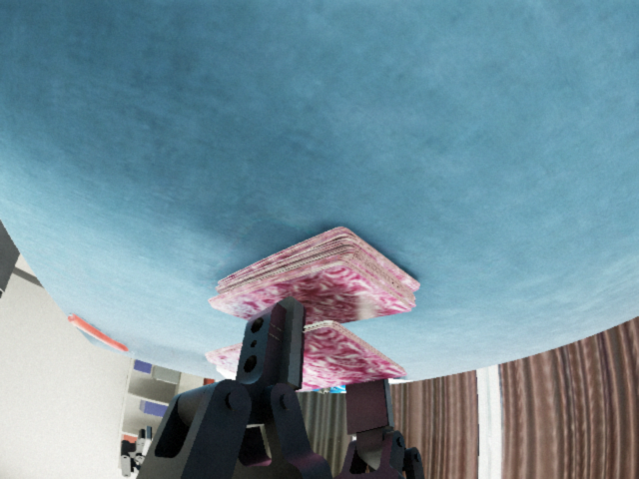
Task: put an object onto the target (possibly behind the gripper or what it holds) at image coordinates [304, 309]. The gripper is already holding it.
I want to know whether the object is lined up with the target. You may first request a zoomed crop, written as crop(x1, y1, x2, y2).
crop(140, 99, 520, 479)
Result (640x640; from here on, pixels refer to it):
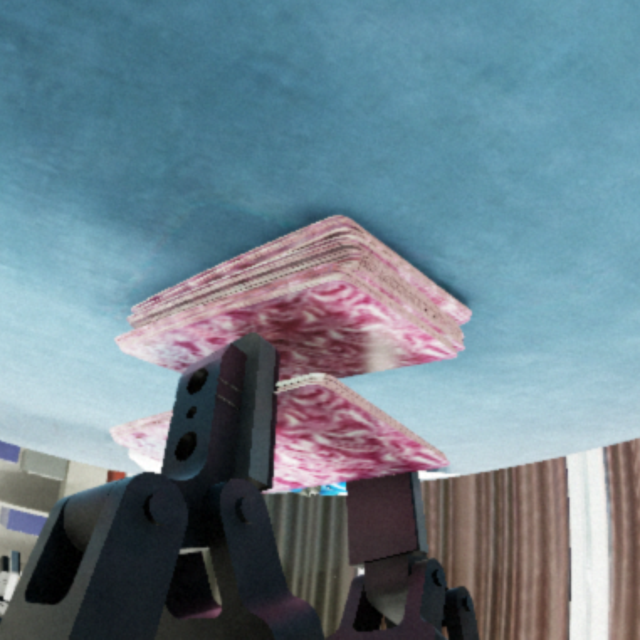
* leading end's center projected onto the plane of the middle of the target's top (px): (277, 363)
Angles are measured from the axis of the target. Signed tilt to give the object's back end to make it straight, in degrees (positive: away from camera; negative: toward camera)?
+10.7°
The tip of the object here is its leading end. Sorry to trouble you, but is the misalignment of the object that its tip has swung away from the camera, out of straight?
Yes
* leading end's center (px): (271, 445)
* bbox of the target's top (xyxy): [111, 271, 463, 396]
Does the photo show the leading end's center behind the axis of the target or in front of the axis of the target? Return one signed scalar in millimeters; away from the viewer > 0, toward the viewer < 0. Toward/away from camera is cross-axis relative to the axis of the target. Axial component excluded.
8.5
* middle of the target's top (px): (277, 354)
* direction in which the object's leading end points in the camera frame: [0.13, -0.72, 0.69]
